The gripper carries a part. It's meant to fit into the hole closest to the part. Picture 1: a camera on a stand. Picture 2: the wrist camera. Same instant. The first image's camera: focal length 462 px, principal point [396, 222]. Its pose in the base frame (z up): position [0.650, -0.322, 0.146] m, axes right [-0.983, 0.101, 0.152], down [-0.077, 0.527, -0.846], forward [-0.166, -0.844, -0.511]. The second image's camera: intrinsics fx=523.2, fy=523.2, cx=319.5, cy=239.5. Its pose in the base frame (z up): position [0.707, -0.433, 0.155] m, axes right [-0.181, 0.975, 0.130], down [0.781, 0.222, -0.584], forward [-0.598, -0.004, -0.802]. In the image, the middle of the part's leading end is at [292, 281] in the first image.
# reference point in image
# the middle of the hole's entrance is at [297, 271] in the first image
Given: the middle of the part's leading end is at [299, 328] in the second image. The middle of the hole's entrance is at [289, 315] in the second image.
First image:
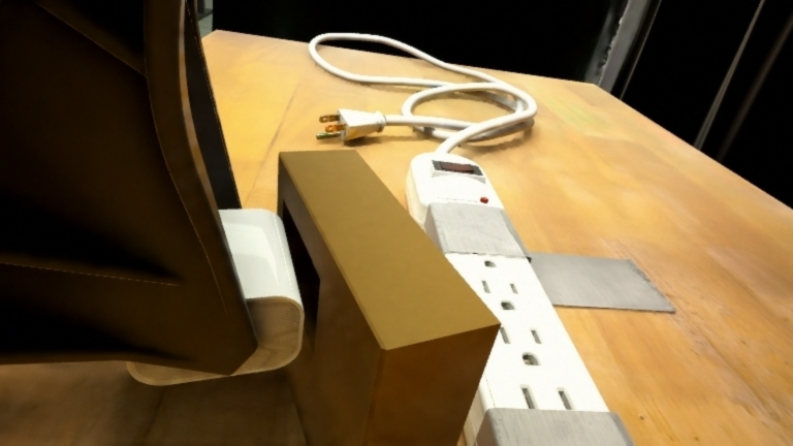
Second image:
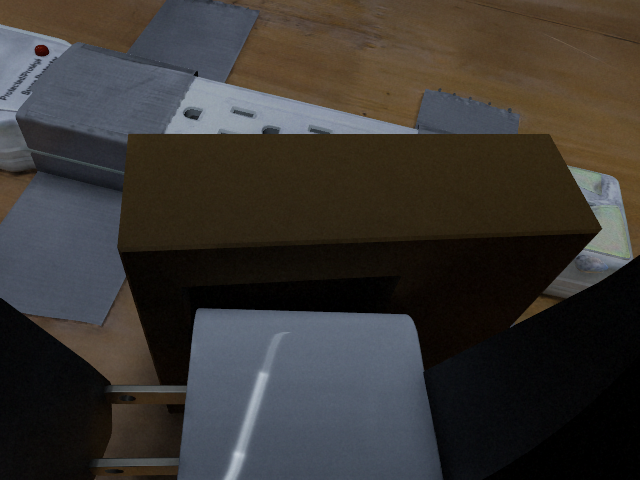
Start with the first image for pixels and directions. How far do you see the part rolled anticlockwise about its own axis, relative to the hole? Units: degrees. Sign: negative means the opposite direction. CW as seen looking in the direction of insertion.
-1
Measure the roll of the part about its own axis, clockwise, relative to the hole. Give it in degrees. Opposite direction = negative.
1
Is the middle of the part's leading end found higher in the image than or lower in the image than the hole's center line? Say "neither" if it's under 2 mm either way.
Lower
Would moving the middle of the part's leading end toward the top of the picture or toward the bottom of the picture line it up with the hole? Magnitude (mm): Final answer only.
Up, 2.9 mm
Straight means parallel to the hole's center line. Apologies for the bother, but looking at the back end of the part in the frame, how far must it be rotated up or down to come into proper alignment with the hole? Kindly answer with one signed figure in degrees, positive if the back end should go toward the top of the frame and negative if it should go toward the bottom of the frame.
-4°
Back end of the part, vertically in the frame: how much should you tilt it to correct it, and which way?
4°, down
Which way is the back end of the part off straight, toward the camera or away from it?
Away from the camera, by 4°.
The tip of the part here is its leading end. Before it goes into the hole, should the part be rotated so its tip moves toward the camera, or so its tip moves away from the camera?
It should be rotated so its tip moves away from the camera.
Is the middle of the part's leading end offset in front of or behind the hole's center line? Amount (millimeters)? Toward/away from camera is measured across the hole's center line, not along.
In front, 0.4 mm
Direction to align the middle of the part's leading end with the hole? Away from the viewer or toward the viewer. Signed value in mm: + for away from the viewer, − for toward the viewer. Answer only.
0.4
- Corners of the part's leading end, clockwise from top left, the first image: [284, 217], [305, 303], [300, 357], [281, 265]
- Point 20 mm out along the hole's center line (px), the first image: [228, 281]
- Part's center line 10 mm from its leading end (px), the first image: [257, 284]
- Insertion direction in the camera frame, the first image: [0.90, -0.10, 0.43]
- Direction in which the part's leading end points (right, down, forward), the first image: [0.93, -0.03, 0.36]
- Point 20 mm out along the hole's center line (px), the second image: [300, 410]
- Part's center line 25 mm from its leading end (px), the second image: [302, 451]
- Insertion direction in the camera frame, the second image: [-0.14, -0.81, 0.57]
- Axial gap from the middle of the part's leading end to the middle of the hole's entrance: 2.1 mm
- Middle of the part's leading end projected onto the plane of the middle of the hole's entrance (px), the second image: [298, 319]
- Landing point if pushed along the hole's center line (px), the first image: [299, 280]
